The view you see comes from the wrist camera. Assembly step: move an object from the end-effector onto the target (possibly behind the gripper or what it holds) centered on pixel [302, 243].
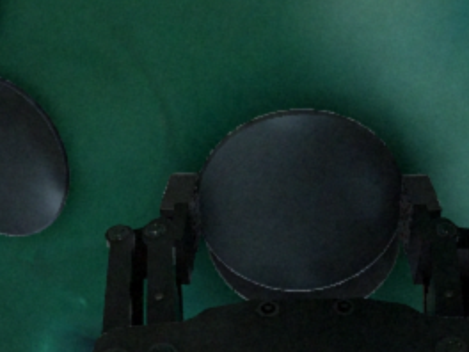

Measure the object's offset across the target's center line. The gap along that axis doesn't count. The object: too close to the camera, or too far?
Too close

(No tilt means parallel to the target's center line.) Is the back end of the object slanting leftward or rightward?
It slants rightward.

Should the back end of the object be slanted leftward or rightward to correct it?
It should be slanted leftward.

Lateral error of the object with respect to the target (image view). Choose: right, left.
Left

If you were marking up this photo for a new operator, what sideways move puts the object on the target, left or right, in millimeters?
Right, 2 mm

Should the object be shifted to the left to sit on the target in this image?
No
